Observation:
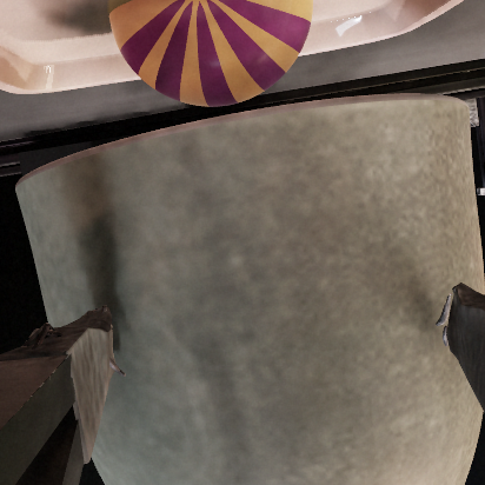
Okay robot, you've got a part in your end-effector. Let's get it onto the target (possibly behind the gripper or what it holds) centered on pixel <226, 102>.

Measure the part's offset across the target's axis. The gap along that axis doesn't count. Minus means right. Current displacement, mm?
-2 mm

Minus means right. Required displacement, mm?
2 mm

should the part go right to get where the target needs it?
no

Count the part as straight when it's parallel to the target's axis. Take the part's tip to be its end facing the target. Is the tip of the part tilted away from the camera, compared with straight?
Yes

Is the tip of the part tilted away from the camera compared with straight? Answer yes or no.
yes
